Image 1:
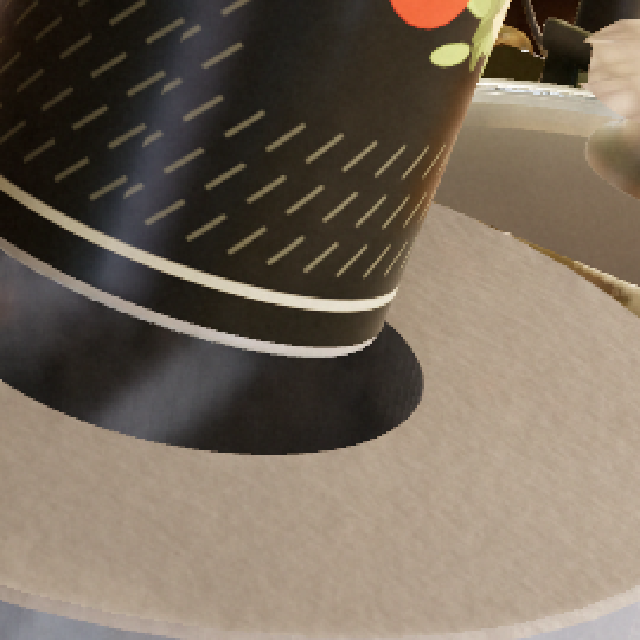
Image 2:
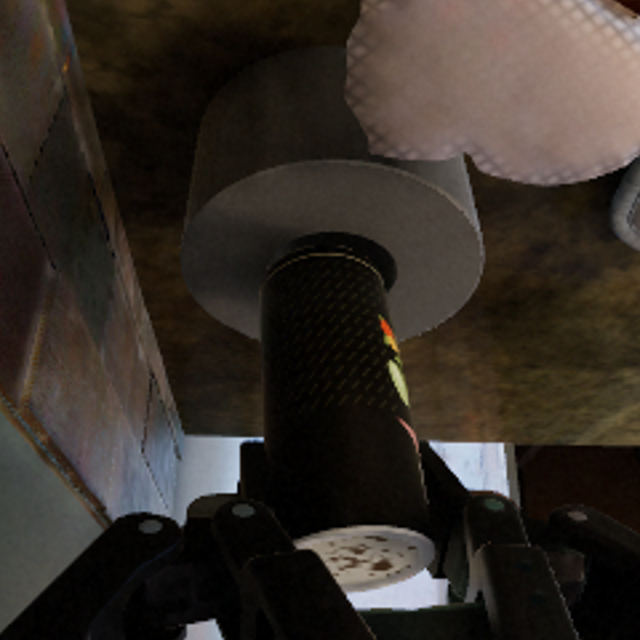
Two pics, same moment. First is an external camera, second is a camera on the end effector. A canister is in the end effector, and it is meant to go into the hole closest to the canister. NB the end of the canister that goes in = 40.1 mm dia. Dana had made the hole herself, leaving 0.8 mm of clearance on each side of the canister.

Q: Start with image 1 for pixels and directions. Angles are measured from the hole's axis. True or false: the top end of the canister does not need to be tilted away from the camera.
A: True
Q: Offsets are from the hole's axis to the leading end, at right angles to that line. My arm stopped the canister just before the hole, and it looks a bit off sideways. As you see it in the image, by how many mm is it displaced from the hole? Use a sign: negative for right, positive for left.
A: +3.5 mm
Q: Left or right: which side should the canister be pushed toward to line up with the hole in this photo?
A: right
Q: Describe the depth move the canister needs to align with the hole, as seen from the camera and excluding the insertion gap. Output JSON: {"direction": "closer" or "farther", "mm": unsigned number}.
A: {"direction": "closer", "mm": 1.3}
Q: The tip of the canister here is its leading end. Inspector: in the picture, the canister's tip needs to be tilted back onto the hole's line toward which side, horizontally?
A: Right
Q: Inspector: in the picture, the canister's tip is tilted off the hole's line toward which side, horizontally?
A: Left
